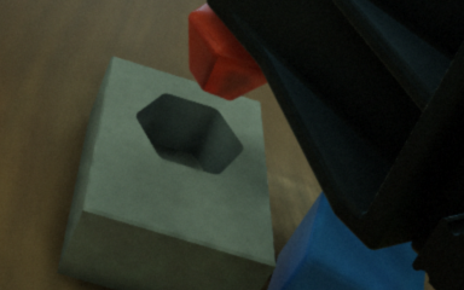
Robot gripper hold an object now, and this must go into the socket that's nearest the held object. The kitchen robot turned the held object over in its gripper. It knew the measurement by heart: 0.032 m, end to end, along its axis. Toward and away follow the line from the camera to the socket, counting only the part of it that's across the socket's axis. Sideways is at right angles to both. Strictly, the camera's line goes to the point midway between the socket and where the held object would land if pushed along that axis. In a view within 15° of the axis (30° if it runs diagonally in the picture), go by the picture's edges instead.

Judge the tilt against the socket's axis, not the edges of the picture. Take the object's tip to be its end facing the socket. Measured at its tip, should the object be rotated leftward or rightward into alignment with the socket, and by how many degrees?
Rightward, 5°
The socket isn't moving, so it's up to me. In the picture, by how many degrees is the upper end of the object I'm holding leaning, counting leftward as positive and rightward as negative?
-5°
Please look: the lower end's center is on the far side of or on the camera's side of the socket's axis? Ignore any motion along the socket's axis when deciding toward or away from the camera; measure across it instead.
camera's side
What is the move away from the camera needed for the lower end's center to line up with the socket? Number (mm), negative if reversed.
2
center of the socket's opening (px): (190, 131)
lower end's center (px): (215, 80)
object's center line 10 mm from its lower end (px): (234, 51)
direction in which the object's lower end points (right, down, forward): [-0.36, 0.73, 0.58]
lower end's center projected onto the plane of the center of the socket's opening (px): (187, 137)
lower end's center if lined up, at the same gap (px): (217, 75)
